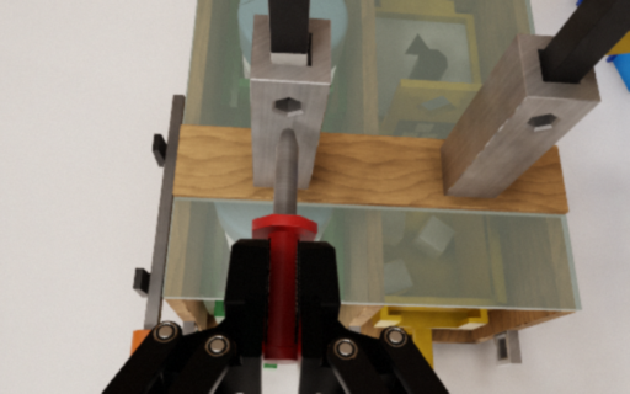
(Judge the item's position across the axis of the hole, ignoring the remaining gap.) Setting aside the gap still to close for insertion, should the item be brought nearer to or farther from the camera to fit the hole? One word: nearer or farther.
nearer
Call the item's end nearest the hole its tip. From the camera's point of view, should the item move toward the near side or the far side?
Toward the near side.
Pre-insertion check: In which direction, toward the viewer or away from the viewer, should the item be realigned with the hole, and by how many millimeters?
Toward the viewer, 4.7 mm
